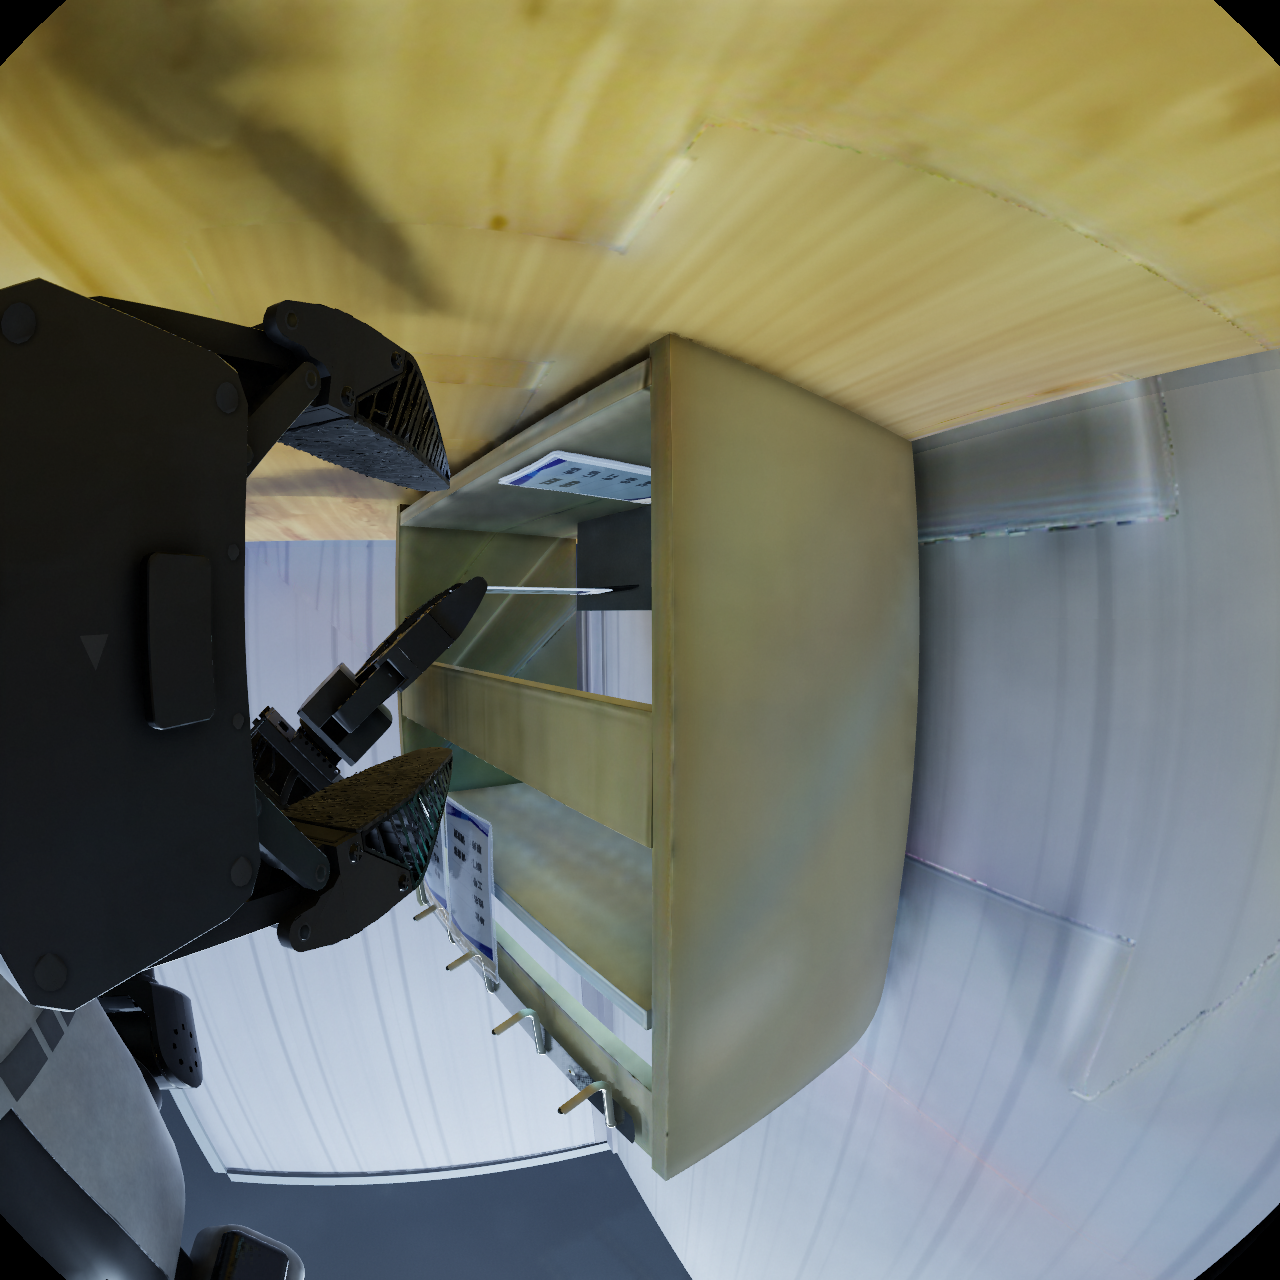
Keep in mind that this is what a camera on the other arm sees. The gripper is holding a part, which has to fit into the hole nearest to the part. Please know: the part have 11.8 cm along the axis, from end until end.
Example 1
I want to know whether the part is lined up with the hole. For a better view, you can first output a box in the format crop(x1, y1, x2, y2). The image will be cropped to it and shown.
crop(460, 500, 720, 760)
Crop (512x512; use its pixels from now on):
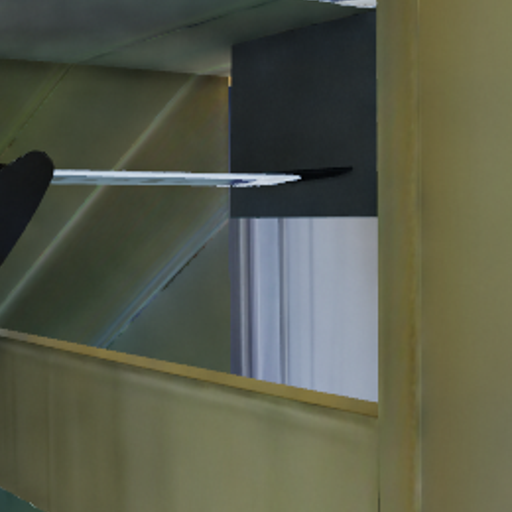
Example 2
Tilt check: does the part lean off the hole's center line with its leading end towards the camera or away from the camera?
towards
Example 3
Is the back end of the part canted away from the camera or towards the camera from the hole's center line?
away
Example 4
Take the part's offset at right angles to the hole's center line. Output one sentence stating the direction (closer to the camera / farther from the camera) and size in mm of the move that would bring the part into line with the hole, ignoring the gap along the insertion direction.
Move it 15.8 mm closer to the camera.
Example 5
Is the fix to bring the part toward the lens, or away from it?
Toward the lens, 15.8 mm.
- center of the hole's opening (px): (298,176)
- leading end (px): (267,182)
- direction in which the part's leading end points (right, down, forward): [0.89, -0.01, 0.46]
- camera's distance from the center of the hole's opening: 48.9 cm
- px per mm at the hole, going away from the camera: 1.3
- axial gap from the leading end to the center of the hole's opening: 5.7 mm
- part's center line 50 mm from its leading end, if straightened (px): (162,179)
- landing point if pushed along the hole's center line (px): (278,182)
